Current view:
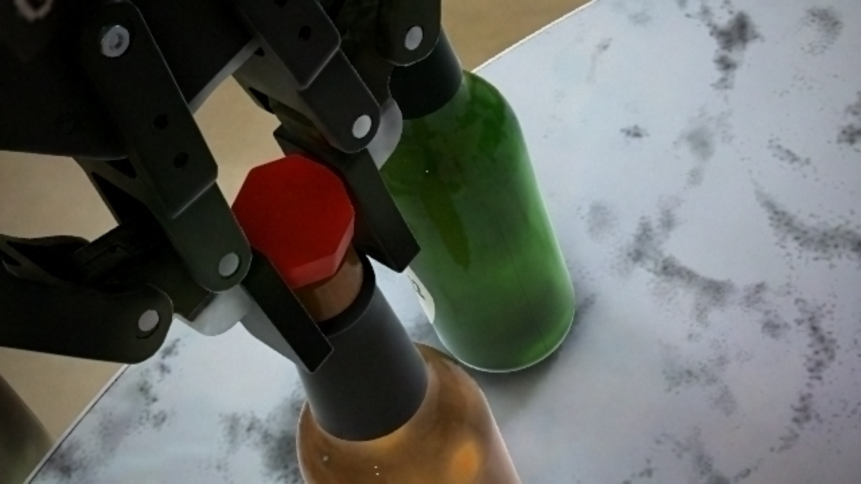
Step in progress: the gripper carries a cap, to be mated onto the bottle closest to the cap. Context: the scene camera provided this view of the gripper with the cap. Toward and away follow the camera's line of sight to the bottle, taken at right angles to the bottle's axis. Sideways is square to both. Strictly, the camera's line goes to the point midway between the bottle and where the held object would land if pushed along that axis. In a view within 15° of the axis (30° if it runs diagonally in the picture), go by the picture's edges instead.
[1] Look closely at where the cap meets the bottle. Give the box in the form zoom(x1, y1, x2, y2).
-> zoom(200, 130, 420, 350)
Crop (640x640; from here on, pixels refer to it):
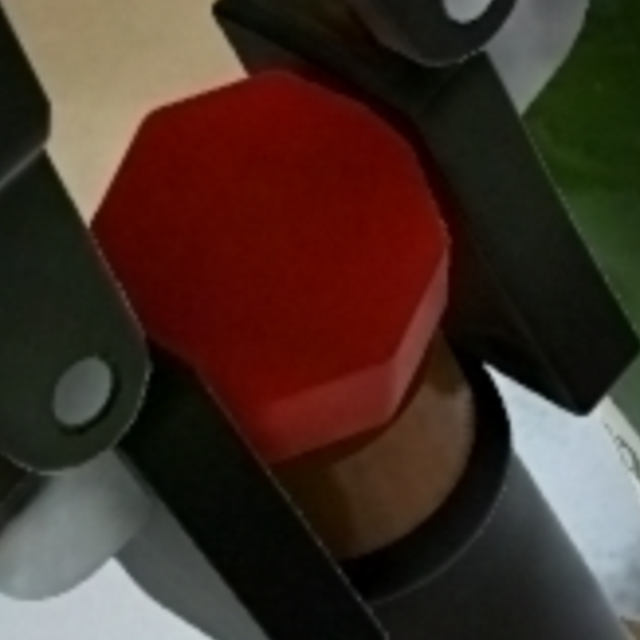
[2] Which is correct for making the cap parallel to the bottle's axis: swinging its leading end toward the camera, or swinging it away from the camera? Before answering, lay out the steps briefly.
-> Leading end at (265, 296)
10 mm back along its center line: (264, 250)
If it were straight, that would be at (218, 212)
The difference has a component of 45.7 px toward the camera
At about 11.13 px/mm, that's 45.7 / 11.13 = 4.1 mm
Its tail end leans asin(4.1 / 10) = 24° that way, so its leading end points away from the camera
Final answer: toward
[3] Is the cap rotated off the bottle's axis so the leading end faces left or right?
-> left
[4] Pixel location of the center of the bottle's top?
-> (297, 359)
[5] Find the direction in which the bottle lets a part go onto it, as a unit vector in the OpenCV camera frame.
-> [0.24, 0.56, 0.79]
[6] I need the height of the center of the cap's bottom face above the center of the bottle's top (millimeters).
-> 8.2 mm
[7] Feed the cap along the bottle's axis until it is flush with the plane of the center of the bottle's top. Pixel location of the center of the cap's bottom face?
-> (302, 361)
